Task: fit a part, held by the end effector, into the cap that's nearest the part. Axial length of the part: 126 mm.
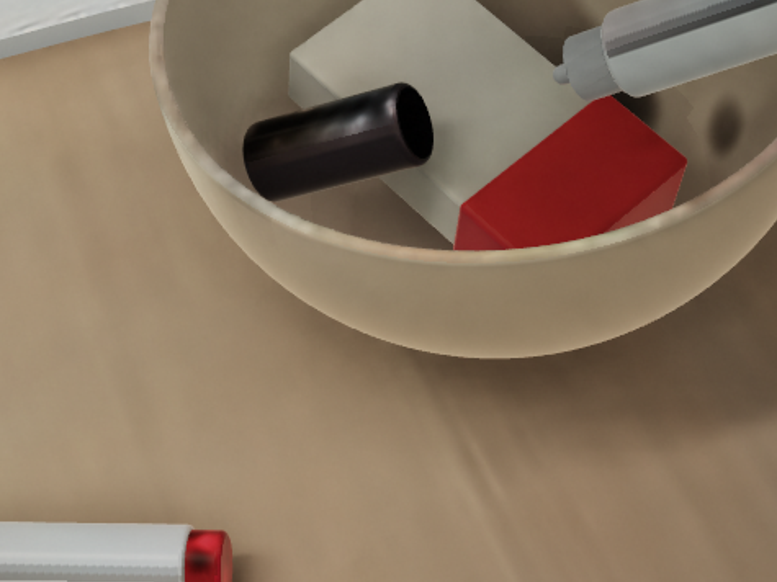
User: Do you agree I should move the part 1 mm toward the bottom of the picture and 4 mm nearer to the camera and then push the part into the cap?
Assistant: Not yet. Tilt the part's tail end 3° toward the bottom of the picture and 7° further from the camera, pivoting on its leading end. Then make that move, and guide it straight in.
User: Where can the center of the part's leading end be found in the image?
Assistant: (554, 77)
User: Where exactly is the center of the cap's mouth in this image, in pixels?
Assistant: (415, 122)
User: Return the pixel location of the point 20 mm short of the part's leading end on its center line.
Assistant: (659, 42)
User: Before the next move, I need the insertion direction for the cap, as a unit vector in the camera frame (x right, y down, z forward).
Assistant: [-0.85, 0.20, 0.49]
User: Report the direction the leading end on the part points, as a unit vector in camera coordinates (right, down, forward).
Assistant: [-0.77, 0.24, 0.59]
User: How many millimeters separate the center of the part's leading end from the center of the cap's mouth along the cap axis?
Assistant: 25 mm
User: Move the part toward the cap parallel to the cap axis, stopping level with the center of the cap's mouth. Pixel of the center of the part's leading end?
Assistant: (423, 112)
